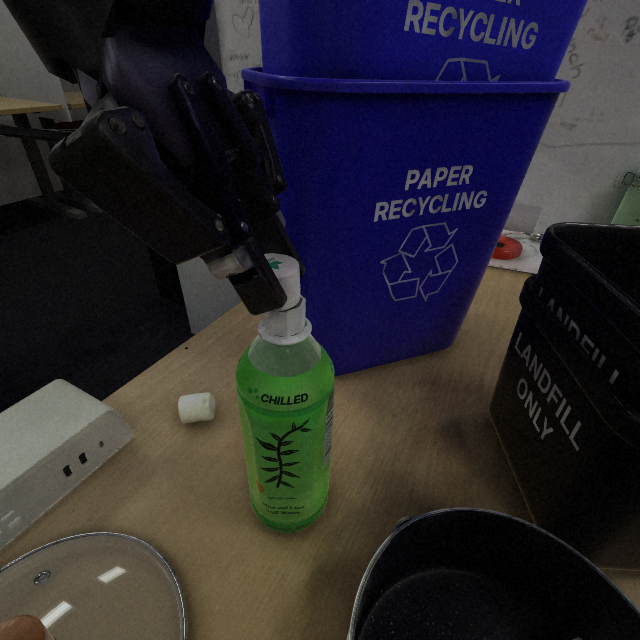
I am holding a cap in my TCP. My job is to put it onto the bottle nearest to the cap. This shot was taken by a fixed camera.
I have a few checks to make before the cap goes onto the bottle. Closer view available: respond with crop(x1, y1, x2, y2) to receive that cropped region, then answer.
crop(200, 250, 330, 380)
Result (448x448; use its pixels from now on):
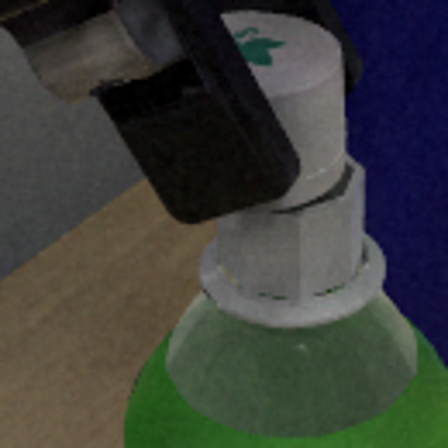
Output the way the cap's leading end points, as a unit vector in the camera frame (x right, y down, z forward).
[-0.02, 0.82, 0.57]
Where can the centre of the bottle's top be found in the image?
(289, 174)
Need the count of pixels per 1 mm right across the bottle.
6.1
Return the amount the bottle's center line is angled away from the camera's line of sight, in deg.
58
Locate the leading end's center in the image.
(254, 163)
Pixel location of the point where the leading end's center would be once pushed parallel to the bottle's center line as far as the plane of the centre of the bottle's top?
(254, 175)
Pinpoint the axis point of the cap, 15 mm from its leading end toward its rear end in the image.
(250, 82)
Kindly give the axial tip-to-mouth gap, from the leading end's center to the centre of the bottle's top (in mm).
2.2
